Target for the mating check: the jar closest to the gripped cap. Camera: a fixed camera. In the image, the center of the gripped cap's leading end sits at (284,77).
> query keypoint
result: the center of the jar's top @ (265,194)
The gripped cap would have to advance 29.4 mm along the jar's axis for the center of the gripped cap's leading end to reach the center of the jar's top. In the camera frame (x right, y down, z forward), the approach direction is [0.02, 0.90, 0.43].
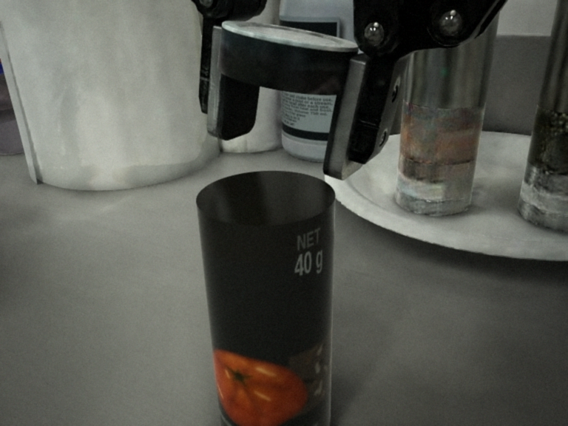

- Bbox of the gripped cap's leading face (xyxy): [217, 62, 349, 95]
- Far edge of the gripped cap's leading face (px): (282,66)
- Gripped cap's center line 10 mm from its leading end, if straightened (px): (283,42)
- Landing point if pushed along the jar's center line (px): (286,169)

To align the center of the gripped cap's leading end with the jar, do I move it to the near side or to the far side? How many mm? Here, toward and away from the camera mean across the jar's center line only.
Near side, 20.5 mm

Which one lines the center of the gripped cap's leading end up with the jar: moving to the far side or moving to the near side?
Near side

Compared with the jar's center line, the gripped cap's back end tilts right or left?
Right

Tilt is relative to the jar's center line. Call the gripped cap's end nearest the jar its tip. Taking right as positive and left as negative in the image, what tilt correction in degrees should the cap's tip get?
10.4°
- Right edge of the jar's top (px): (335,192)
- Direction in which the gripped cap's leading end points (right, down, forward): [-0.16, 0.89, 0.42]
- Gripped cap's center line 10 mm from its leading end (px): (289,43)
